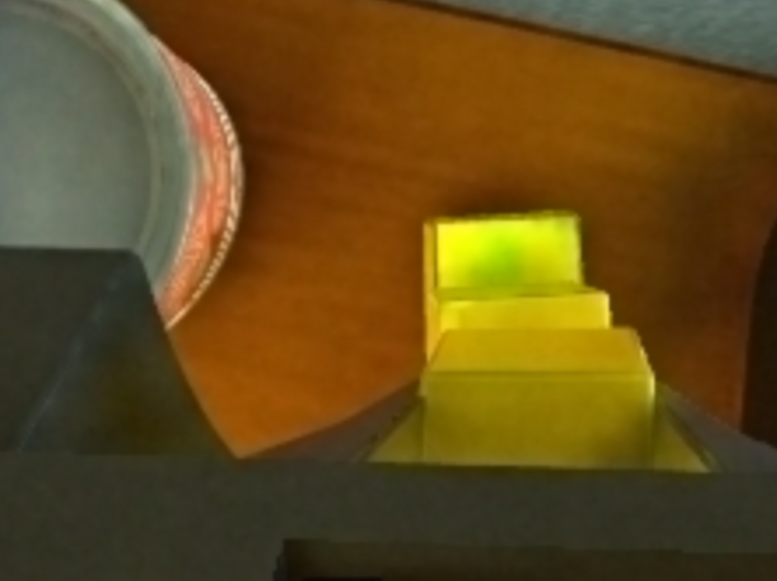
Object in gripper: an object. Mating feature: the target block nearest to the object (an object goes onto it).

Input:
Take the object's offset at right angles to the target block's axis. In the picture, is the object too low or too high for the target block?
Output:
It's too low in the picture.
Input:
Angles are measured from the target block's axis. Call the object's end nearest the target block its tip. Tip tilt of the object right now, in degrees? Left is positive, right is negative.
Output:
-10°
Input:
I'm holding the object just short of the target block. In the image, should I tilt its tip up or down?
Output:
Down
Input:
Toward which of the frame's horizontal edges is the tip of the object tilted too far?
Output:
Toward the top edge
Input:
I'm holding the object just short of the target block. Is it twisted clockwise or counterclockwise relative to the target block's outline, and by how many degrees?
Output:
Clockwise, 2 degrees.
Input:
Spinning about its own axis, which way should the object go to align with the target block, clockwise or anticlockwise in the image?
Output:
It should go anticlockwise.
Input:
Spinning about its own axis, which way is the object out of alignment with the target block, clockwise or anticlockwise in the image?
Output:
It's out clockwise.
